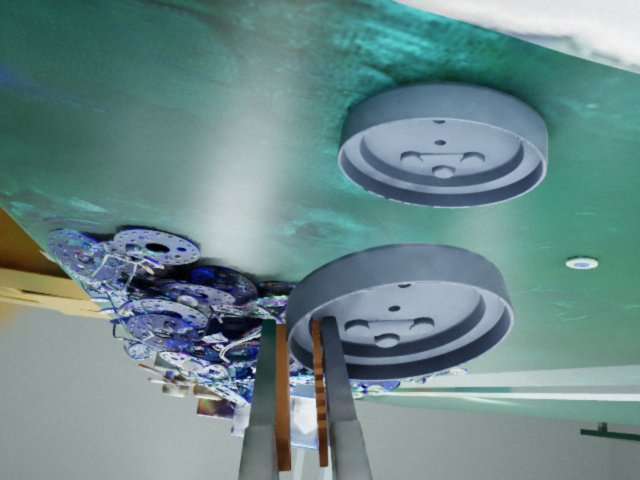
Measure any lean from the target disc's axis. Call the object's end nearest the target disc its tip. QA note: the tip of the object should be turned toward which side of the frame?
Right

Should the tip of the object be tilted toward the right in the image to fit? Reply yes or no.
yes

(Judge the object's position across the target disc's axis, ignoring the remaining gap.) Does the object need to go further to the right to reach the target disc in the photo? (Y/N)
Y

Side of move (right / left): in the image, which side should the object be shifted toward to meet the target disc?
Right

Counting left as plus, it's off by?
9.8 mm

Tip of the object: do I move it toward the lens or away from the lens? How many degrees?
Toward the lens, 16.8°
